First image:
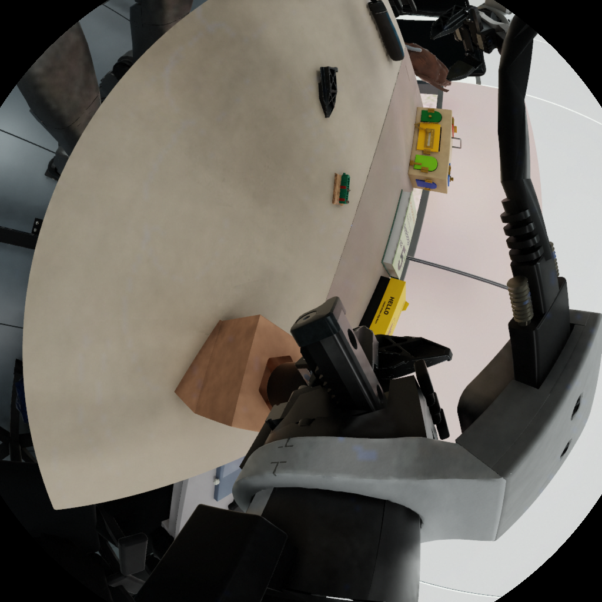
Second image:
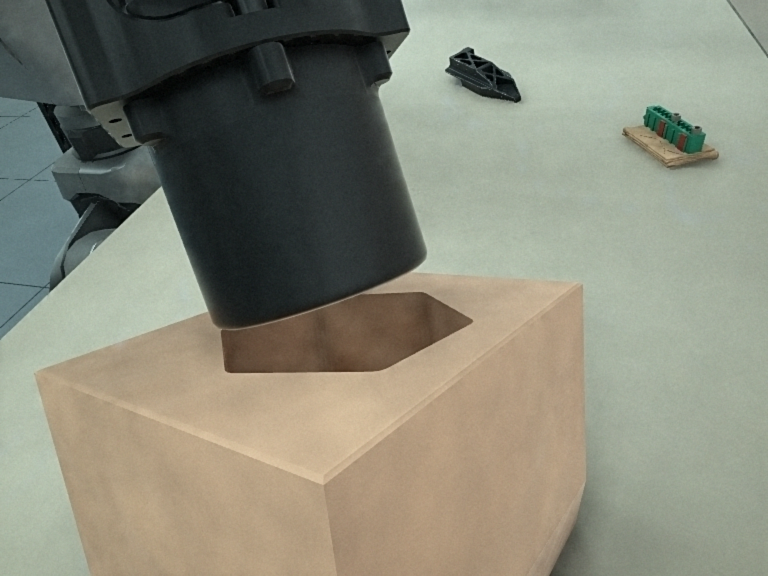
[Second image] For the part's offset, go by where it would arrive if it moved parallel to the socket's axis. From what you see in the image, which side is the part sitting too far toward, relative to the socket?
The left

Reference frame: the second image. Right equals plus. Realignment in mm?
3 mm

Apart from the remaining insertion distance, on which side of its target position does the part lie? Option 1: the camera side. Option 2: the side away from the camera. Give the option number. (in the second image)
1

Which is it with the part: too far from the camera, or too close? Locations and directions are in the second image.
Too close to the camera, 2 mm.

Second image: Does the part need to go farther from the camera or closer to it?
Farther from the camera, by 2 mm.

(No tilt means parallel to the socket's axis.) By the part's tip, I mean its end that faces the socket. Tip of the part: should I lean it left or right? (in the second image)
Left.

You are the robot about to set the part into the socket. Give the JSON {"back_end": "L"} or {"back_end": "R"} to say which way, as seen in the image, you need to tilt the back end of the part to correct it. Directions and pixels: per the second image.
{"back_end": "R"}

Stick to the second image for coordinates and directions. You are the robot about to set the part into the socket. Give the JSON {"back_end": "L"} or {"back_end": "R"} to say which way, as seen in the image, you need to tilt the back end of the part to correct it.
{"back_end": "R"}

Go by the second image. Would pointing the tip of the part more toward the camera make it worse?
Yes

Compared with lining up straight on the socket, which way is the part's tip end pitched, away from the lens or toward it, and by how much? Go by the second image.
Toward the lens, 8°

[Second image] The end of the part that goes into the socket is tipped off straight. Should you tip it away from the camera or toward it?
away
